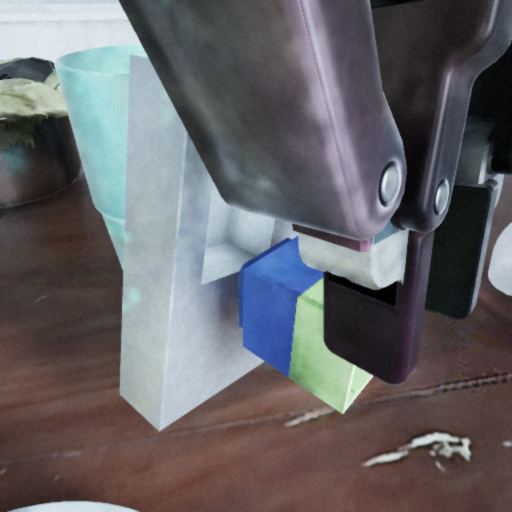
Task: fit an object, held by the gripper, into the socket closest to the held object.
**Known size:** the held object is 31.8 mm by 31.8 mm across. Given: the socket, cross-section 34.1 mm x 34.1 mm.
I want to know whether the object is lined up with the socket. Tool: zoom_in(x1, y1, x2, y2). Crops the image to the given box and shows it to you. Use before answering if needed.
zoom_in(70, 80, 380, 390)
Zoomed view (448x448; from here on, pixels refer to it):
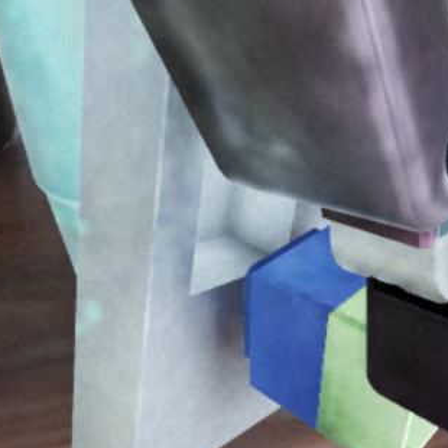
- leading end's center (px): (281, 292)
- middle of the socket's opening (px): (251, 210)
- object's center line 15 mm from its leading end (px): (332, 319)
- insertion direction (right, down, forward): [-0.76, -0.36, 0.54]
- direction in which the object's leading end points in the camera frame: [-0.75, -0.38, 0.54]
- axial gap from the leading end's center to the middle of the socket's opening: 8.6 mm
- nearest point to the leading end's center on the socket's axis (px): (281, 222)
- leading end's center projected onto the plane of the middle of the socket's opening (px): (253, 278)
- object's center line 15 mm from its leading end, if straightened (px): (332, 318)

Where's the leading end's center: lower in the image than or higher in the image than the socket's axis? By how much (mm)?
14.3 mm lower

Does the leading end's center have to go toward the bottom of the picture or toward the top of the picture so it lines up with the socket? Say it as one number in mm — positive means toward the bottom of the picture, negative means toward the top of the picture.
-14.3

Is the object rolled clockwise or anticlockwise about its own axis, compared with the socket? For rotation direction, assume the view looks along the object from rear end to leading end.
anticlockwise

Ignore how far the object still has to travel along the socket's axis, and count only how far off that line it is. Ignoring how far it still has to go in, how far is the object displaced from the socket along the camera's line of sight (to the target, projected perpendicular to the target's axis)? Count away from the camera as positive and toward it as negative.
+12.8 mm
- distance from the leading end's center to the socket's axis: 19.2 mm
